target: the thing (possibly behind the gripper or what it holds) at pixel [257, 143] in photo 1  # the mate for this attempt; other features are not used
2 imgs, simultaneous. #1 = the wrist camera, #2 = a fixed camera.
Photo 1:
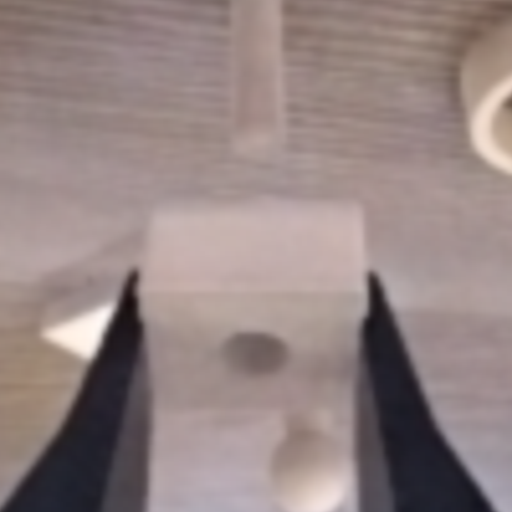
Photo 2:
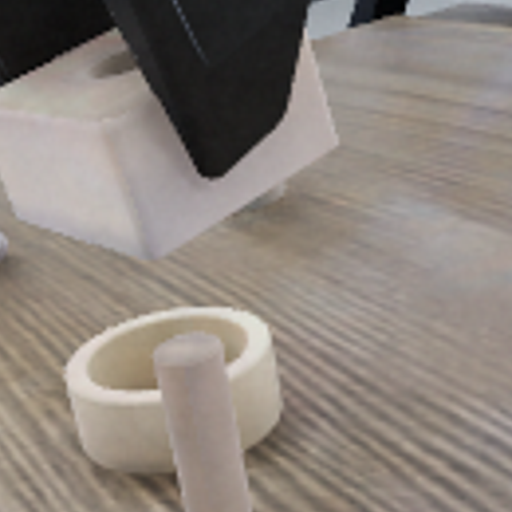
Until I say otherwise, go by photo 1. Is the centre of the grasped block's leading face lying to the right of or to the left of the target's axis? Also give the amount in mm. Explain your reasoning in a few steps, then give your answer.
Leading end at (254, 263), target at (257, 143)
Gap along the axis ≈ 20.5 mm
Pushed straight on, it lands at (253, 152)
Its miss has a component of 4.6 px to the left
Scale that way ≈ 6.28 px/mm
Offset = 4.6 / 6.28 = 0.7 mm
Final answer: left, 0.7 mm
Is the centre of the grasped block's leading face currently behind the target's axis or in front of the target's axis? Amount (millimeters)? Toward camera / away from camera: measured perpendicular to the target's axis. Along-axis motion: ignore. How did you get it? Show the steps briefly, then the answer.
Photo 1: leading end at (254, 263), target at (257, 143)
Photo 2: leading end at (171, 182), target at (186, 346)
Let g be the gap along the axis, d the offset away from photo 1's camera, and s the offset to the right in photo 1
s ≈ -0.7 mm
In photo 1 it looks 17.6 mm out along the axis: 0.79 g + 0.62 d = 17.6
In photo 2 it looks 2.4 mm across the axis (right is positive): 0.84 d - 0.54 s = 2.4
Solving: g = 20.4 mm, d = 2.4 mm
Final answer: behind, 2.4 mm
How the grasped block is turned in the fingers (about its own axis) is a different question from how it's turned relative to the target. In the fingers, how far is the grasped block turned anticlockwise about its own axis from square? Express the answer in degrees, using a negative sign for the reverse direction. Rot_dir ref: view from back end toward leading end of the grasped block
0
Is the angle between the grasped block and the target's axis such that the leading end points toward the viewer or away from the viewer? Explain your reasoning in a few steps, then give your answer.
Leading end at (254, 263)
10 mm back along its center line: (253, 320)
If it were straight, that would be at (254, 325)
The difference has a component of 4.4 px toward the viewer
At about 3.54 px/mm, that's 4.4 / 3.54 = 1.2 mm
Its back end leans asin(1.2 / 10) = 7° that way, so its leading end points away from the viewer
Final answer: away
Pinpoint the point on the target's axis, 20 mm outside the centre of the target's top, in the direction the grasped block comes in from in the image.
(259, 251)
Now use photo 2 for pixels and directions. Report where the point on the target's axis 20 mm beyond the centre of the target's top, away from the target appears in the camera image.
(152, 192)
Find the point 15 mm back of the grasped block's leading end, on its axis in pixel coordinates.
(129, 64)
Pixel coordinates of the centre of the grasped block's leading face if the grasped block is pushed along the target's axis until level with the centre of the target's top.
(205, 340)
